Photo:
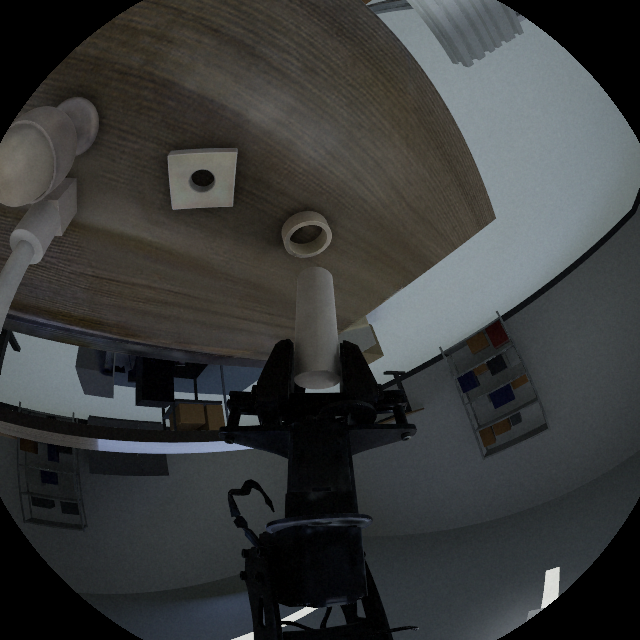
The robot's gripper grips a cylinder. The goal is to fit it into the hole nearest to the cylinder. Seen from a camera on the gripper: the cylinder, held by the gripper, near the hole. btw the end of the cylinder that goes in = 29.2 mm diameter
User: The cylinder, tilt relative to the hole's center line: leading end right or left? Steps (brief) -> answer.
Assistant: Leading end at (315, 279)
50 mm back along its center line: (315, 328)
If it were straight, that would be at (331, 331)
The difference has a component of 13.8 px left
At about 1.4 px/mm, that's 13.8 / 1.4 = 9.9 mm
Its rear end leans asin(9.9 / 50) = 11° that way, so its leading end points right
=> right
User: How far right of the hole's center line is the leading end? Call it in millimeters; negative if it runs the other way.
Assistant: -5.3
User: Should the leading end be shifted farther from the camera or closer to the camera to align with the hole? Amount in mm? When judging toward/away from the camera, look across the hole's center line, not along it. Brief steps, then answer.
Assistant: Leading end at (315, 279), hole at (308, 240)
Gap along the axis ≈ 26.7 mm
Pushed straight in, it lands at (307, 257)
Its miss has a component of 15.7 px farther from the camera
Scale that way ≈ 0.81 px/mm
Offset = 15.7 / 0.81 = 19.4 mm
=> closer, 19.4 mm
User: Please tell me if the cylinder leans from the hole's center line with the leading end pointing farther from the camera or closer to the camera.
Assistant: farther
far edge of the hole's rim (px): (312, 253)
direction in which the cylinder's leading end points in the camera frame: [-0.02, -0.79, 0.62]
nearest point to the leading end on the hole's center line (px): (316, 263)
